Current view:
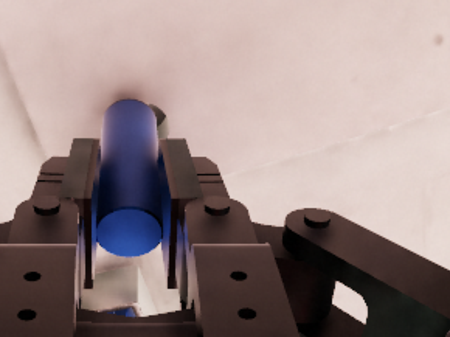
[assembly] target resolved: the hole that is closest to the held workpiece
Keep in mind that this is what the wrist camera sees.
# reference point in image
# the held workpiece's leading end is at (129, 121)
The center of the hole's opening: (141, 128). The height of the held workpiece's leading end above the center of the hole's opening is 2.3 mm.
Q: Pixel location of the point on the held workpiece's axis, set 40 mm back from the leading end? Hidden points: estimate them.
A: (129, 208)

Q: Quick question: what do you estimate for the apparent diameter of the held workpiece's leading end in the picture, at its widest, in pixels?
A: 54 px

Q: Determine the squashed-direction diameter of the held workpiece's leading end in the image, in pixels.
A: 46 px

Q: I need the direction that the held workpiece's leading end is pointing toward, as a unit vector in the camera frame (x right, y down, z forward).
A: [0.01, -0.46, 0.89]

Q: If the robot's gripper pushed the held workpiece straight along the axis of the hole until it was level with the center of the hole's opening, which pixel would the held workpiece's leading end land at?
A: (129, 117)

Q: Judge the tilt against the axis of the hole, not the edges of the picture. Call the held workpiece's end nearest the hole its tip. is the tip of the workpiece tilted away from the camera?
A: no

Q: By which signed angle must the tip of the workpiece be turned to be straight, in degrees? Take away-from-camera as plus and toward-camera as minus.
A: +4°

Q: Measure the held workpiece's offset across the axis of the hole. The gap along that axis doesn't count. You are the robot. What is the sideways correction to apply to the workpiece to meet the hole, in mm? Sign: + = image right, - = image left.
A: +3.6 mm

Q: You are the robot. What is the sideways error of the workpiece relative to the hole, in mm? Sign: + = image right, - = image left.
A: -3.6 mm

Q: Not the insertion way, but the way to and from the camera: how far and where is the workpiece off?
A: 3.6 mm too close to the camera
